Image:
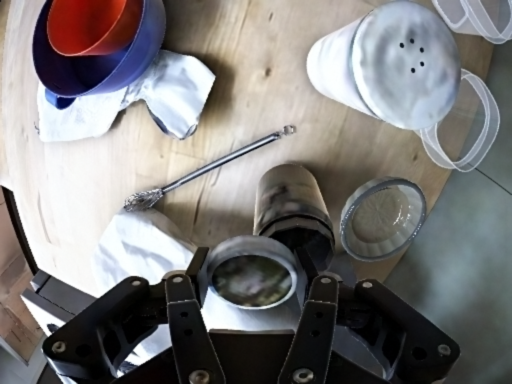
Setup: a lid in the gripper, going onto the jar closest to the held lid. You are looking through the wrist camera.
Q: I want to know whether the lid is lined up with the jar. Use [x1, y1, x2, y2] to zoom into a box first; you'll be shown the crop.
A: [120, 94, 410, 384]
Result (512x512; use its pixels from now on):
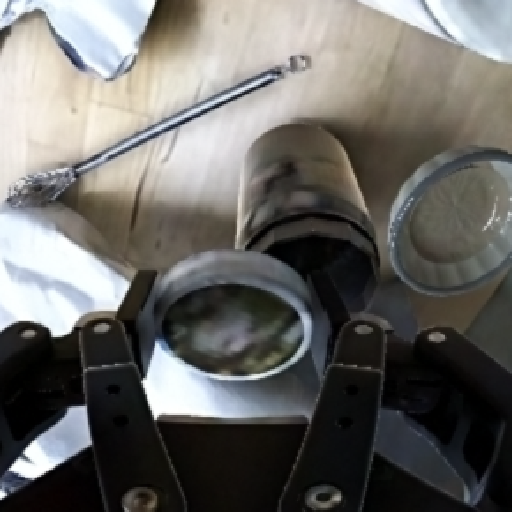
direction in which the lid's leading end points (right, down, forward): [0.02, -0.47, 0.88]

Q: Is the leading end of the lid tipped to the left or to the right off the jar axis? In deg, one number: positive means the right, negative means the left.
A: -1
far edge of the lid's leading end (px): [238, 357]

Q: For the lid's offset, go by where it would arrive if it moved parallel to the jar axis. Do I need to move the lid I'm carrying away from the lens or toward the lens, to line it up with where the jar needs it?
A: I need to move it toward the lens.

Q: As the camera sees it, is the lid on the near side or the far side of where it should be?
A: the far side
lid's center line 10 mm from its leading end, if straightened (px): [231, 331]
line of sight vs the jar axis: 43°
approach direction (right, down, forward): [0.04, -0.46, 0.89]
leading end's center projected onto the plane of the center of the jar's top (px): [234, 302]
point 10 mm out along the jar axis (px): [315, 309]

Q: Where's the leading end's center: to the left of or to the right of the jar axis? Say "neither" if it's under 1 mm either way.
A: left

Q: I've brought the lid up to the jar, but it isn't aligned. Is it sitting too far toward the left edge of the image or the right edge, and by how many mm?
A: The left edge, 27 mm
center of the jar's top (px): [312, 289]
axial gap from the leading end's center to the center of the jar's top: 0.3 cm

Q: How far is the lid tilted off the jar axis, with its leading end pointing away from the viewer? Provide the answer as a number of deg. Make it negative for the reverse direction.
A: -1
